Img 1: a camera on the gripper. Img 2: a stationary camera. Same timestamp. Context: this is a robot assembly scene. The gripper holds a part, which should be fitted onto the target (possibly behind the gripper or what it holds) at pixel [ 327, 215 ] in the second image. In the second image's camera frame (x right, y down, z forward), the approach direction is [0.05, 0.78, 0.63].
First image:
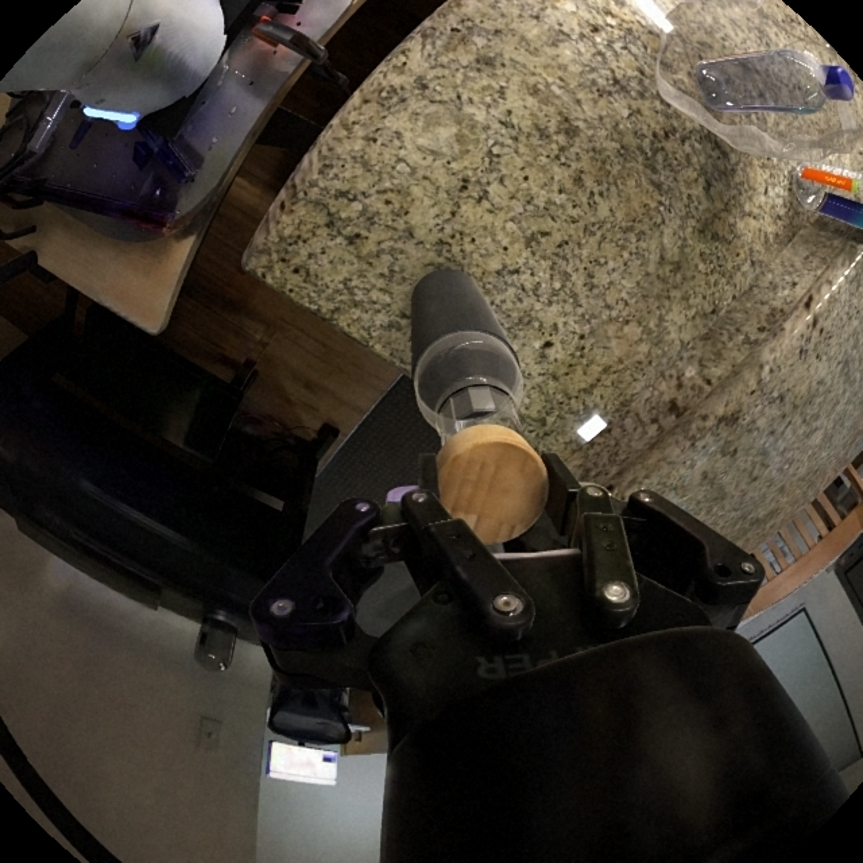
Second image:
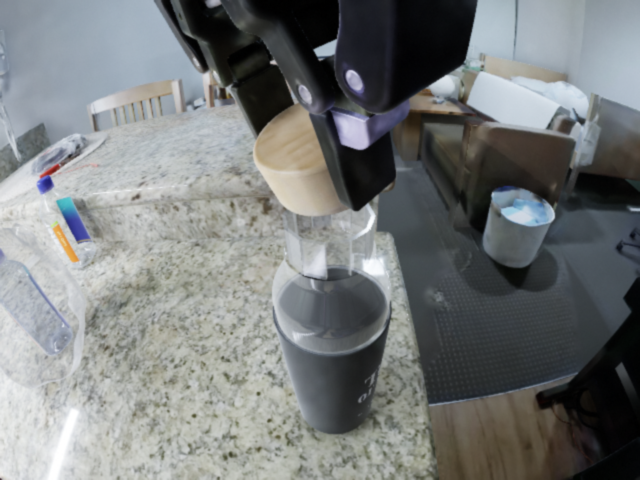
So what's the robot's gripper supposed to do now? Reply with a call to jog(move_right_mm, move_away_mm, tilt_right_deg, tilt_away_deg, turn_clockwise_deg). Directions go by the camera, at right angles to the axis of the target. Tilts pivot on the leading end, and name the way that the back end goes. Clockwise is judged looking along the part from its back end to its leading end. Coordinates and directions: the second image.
jog(-2.1, 1.9, 17, 15, 0)
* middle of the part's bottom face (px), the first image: [484, 474]
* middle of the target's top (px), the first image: [483, 441]
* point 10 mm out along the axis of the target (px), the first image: [486, 454]
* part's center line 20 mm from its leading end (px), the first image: [492, 492]
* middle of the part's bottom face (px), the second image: [330, 170]
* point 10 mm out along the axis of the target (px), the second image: [327, 196]
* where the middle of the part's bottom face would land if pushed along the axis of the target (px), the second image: [332, 217]
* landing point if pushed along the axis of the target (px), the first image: [477, 442]
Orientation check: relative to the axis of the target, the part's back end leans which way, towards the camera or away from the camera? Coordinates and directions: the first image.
towards
